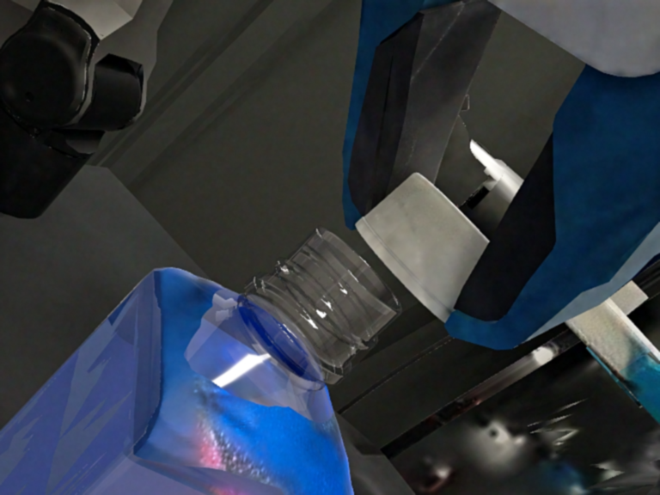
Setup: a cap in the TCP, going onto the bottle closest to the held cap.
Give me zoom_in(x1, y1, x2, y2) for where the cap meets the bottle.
zoom_in(280, 150, 550, 420)
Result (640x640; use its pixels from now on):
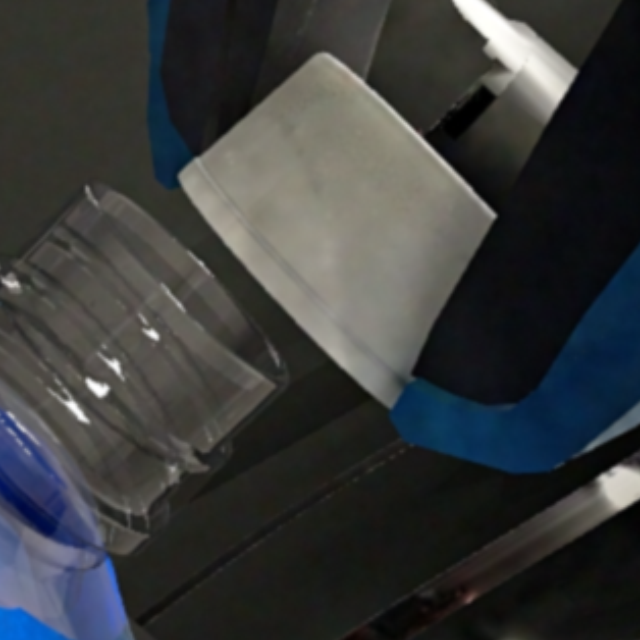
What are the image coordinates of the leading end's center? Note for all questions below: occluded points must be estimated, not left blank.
[290, 292]
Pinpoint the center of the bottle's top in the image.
[190, 276]
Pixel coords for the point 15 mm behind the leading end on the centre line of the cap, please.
[379, 209]
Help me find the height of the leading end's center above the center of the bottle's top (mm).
5.8
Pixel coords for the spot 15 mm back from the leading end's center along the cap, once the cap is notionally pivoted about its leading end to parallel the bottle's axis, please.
[379, 209]
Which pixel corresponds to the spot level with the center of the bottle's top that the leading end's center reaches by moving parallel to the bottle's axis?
[257, 323]
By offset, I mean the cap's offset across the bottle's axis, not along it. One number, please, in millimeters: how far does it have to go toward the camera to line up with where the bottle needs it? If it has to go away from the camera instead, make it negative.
+12.2 mm
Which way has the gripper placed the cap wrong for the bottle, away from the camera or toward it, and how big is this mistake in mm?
Away from the camera, 12.2 mm.
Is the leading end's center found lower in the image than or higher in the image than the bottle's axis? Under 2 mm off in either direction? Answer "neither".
lower
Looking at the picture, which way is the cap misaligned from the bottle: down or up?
Down
